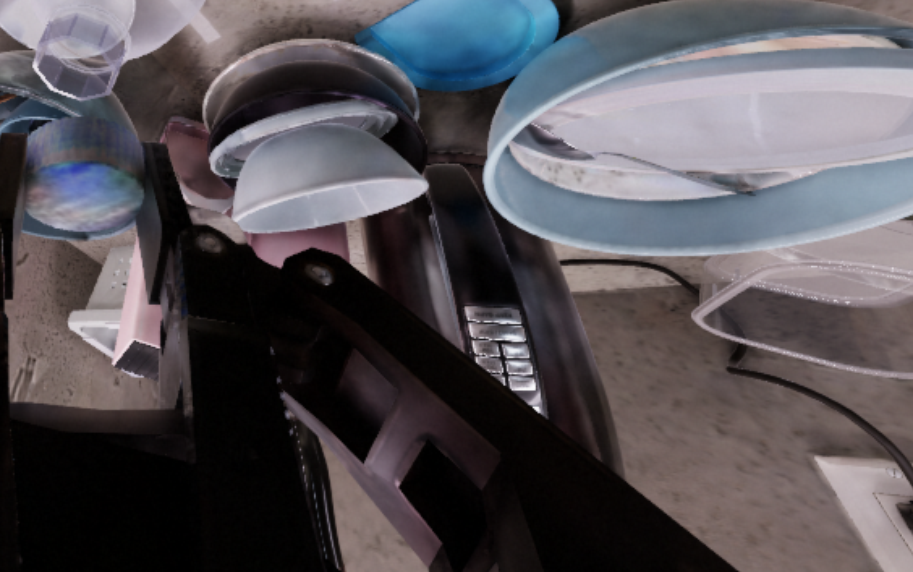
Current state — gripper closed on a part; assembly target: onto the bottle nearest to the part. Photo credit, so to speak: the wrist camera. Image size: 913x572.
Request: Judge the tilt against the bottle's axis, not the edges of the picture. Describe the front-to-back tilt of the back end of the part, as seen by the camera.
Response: Leaning toward the camera

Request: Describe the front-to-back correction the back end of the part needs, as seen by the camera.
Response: Leaning away from the camera

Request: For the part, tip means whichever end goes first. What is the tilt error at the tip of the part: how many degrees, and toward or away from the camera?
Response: 6° away from the camera

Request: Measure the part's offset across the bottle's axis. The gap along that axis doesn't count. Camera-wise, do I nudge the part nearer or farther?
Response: nearer

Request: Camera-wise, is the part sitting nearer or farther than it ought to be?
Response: farther

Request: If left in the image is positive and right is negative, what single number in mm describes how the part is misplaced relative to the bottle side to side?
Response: -11 mm

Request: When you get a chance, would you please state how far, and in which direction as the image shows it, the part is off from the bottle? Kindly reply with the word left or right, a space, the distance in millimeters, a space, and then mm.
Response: right 11 mm

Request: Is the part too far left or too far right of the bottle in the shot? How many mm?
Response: Right, 11 mm

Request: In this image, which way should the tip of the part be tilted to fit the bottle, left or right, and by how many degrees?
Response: Right, 13 degrees
